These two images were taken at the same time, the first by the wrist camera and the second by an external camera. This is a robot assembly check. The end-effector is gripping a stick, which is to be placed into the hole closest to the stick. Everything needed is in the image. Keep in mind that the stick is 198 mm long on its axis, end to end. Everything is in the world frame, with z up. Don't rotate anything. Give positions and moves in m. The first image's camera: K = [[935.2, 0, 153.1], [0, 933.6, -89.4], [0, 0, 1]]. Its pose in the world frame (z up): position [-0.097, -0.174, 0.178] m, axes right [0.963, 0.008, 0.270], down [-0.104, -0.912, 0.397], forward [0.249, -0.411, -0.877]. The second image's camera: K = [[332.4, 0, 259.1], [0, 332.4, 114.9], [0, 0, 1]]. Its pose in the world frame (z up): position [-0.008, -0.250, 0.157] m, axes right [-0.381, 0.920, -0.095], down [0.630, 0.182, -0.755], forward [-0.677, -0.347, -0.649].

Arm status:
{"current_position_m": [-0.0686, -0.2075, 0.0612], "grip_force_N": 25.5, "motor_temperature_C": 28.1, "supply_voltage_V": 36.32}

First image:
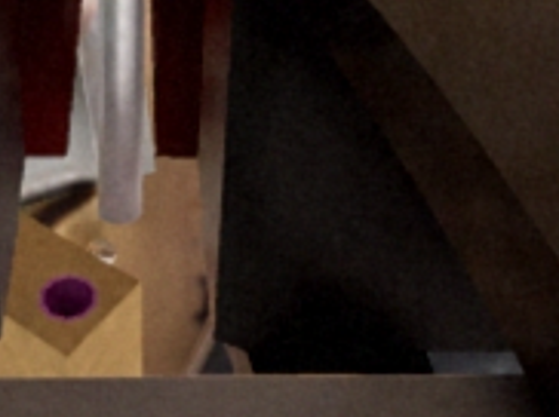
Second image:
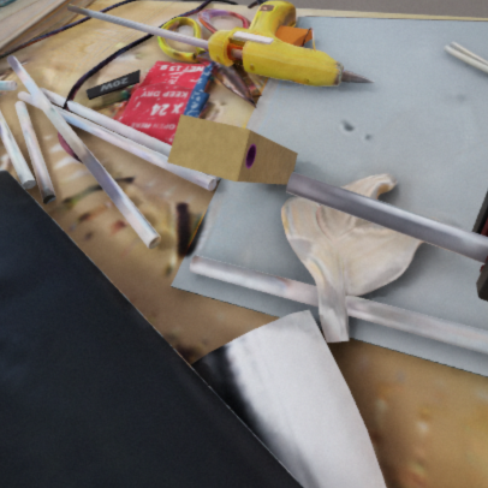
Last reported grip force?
25.5 N
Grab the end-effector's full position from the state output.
[-0.0686, -0.2075, 0.0612]
